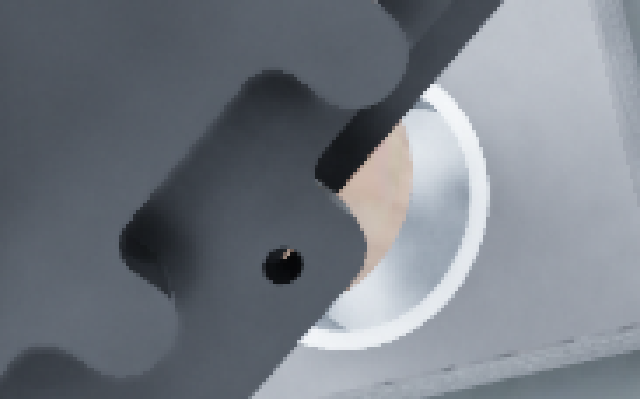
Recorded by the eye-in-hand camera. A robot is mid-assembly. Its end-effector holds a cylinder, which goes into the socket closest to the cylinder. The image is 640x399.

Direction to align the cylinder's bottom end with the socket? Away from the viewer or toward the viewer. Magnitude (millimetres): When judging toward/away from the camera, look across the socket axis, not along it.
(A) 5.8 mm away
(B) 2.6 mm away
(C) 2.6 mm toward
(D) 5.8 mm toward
C
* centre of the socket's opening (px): [346, 202]
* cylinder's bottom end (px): [291, 181]
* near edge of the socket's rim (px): [460, 248]
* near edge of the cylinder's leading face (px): [402, 226]
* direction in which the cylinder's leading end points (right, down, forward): [0.41, 0.19, 0.89]
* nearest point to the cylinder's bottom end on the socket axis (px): [304, 185]
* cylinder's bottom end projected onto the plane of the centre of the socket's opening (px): [334, 198]
